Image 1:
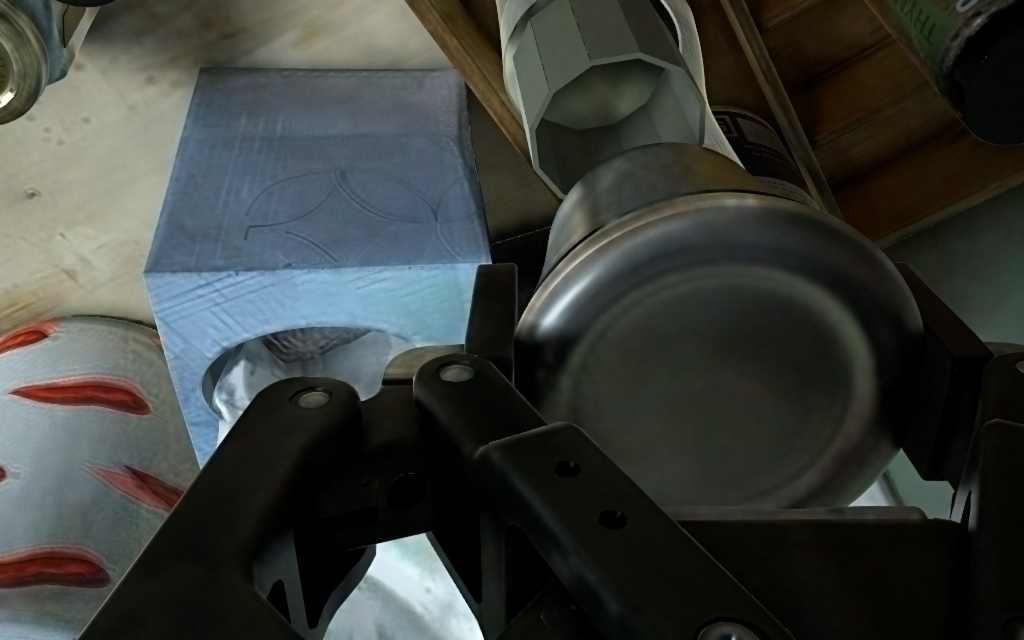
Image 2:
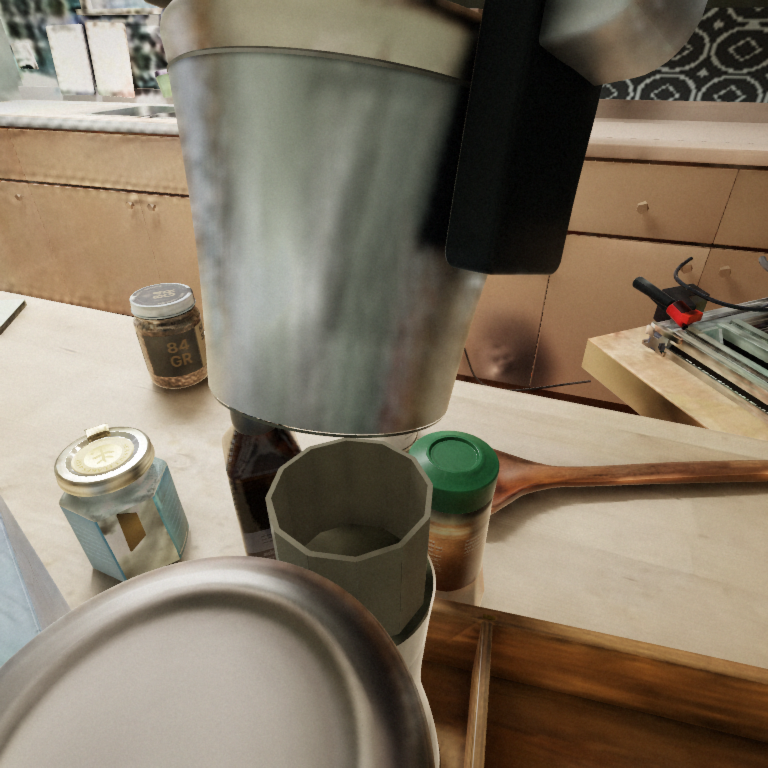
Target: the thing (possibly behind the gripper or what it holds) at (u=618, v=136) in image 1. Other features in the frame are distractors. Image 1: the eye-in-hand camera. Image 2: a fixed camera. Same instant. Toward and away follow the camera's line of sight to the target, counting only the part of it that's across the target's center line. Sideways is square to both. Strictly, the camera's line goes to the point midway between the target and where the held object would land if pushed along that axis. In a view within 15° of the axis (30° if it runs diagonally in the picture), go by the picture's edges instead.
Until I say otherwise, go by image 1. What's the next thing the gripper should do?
Tilt the grasped object's rear end 18.4° further from the camera, pivoting on its leading end. Move the grasped object 6.7 mm nearer to the camera. Then push it straight on.
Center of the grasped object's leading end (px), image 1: (661,252)
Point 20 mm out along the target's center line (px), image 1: (635,185)
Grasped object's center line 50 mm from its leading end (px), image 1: (703,367)
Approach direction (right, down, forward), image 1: [-0.11, -0.69, 0.72]
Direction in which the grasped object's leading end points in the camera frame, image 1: [0.01, -0.45, 0.90]
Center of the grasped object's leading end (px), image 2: (330,390)
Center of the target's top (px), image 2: (350,491)
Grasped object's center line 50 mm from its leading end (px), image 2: (359,126)
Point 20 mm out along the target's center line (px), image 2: (347,431)
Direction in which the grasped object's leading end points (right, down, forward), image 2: [-0.13, 0.95, 0.29]
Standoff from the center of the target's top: 36.1 mm
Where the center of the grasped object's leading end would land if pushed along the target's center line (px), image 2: (339,510)
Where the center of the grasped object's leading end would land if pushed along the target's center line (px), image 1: (627,158)
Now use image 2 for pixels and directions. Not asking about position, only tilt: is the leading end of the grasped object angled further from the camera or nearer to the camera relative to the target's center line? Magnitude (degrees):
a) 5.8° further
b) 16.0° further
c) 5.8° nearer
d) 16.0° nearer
d
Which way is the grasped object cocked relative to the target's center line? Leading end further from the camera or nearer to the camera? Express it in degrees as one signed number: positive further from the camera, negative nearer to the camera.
-16.0
